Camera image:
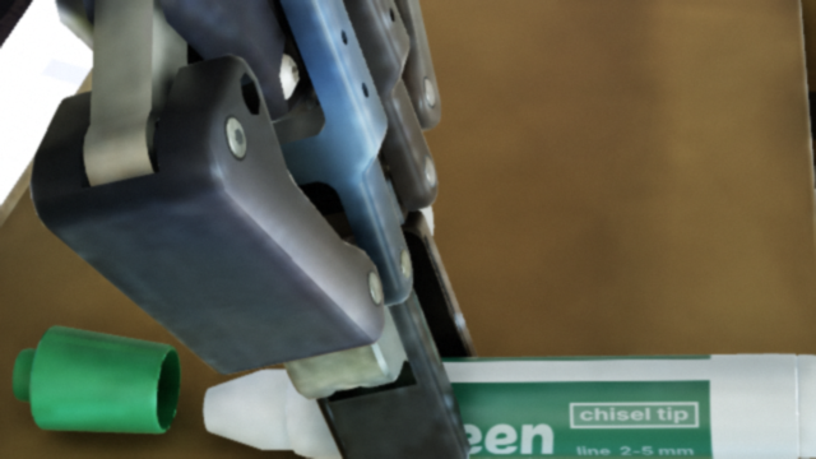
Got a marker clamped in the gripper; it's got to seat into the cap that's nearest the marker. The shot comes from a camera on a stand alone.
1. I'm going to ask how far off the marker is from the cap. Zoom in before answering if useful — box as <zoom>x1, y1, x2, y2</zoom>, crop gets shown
<zoom>130, 239, 350, 459</zoom>
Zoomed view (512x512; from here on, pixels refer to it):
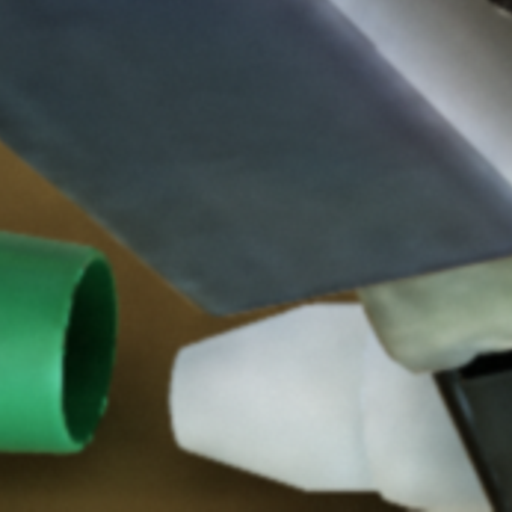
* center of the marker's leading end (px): (186, 398)
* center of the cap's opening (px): (88, 350)
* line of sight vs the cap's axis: 74.3°
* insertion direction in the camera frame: [-0.98, -0.09, 0.15]
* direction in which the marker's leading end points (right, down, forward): [-0.98, 0.03, 0.20]
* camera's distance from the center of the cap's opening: 33.9 cm
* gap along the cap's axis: 8.2 mm
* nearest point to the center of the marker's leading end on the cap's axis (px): (190, 361)
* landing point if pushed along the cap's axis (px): (84, 387)

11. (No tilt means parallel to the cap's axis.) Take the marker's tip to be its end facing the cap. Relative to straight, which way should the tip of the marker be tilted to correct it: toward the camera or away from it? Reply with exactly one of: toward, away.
toward

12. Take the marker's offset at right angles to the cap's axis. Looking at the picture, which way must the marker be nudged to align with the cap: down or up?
Up

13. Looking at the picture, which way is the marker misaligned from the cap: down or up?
Down

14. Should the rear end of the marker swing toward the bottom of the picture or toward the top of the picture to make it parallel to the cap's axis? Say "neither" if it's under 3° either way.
down

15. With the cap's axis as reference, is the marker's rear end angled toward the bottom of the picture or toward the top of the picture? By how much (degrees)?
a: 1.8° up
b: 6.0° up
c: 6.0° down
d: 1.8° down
b
